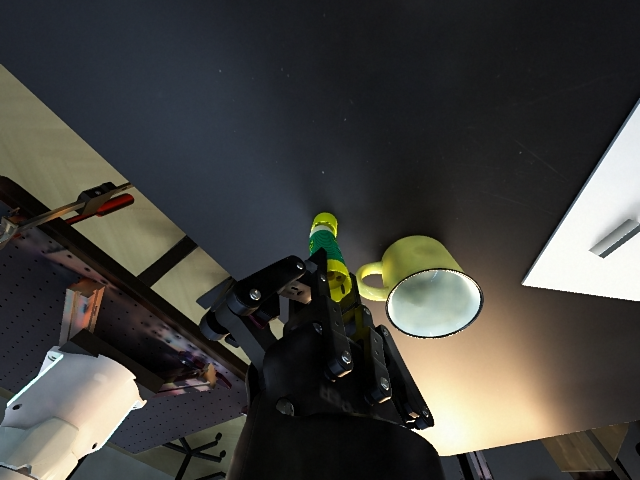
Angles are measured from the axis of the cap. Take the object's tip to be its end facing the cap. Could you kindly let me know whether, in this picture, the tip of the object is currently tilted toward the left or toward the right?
The tip is tilted toward the left.
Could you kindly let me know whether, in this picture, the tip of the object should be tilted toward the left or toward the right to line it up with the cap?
The tip should be tilted toward the right.
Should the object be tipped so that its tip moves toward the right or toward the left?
Its tip should move toward the right.
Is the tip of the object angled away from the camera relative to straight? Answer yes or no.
yes
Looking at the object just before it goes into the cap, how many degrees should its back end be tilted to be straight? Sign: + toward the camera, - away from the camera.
-8°
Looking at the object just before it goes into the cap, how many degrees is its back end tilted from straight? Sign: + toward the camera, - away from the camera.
+8°
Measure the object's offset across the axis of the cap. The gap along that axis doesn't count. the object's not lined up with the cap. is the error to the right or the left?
to the left
